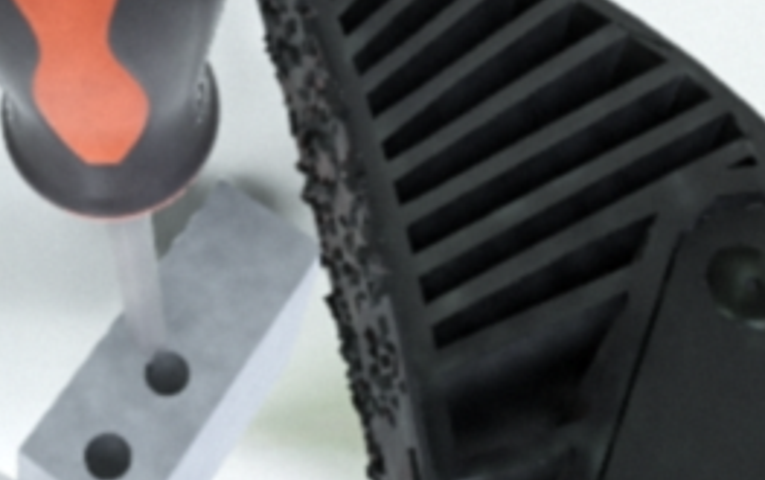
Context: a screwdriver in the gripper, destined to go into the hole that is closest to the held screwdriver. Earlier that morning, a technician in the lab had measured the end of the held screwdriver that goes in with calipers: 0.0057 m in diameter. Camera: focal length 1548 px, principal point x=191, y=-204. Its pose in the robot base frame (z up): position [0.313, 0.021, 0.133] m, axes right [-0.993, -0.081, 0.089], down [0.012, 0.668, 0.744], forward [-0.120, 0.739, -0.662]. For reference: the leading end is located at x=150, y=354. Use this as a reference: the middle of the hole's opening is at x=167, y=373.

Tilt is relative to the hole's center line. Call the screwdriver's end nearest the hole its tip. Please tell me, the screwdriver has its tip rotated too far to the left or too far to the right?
Too far to the right.
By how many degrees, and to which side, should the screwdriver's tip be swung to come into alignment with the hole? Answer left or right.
5 degrees, left
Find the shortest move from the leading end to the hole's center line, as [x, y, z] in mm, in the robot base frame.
[-3.2, 0.0, 0.1]
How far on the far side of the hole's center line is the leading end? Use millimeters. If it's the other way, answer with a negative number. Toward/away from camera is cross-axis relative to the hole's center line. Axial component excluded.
-1
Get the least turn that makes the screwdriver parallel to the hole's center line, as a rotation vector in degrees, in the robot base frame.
[7, 0, -6]
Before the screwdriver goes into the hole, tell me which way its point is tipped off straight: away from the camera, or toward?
Away
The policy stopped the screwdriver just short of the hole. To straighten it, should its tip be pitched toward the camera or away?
Its tip should be pitched toward the camera.
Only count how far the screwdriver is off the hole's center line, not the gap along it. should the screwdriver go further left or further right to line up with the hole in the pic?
further right
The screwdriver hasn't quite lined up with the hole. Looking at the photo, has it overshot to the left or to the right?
It has overshot to the left.
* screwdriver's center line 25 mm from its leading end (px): x=143, y=308
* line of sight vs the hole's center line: 22°
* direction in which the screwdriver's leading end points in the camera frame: [0.02, 0.57, 0.82]
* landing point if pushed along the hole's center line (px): x=147, y=373
